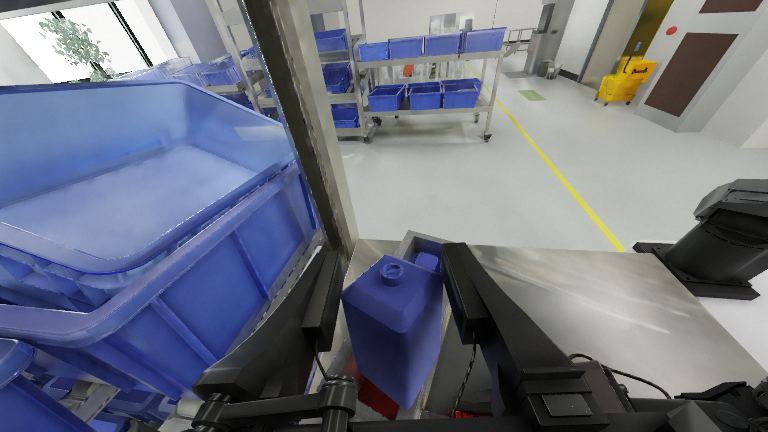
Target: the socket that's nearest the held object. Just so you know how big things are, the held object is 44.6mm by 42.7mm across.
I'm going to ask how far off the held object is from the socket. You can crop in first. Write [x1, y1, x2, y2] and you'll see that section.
[290, 192, 530, 432]
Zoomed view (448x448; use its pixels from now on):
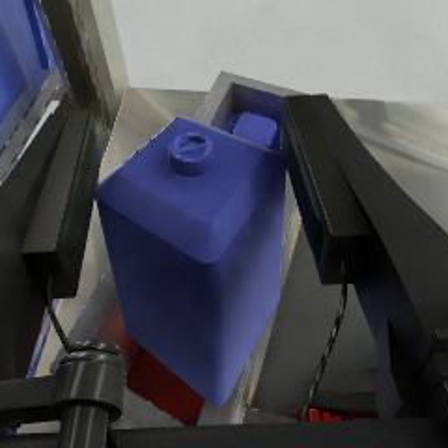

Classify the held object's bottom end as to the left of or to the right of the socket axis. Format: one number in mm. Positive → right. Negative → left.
+14.3

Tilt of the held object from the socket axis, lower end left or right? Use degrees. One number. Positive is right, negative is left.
-3

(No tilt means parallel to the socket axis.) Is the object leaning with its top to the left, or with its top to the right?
Top to the right

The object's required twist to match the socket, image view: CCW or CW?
CCW

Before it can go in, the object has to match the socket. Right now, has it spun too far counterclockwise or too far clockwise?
clockwise

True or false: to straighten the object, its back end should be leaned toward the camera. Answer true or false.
true

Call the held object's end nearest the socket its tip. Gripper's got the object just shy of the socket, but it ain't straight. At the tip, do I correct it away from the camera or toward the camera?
Away
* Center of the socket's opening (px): (166, 322)
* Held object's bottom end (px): (203, 311)
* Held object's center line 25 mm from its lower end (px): (199, 267)
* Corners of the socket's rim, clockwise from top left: (146, 242), (243, 288), (194, 431), (83, 359)
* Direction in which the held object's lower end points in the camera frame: [0.08, 0.89, 0.45]
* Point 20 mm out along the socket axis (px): (161, 303)
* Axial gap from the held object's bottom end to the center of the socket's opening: 9.6 mm
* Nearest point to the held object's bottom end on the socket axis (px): (164, 313)
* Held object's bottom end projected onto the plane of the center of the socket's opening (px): (204, 320)
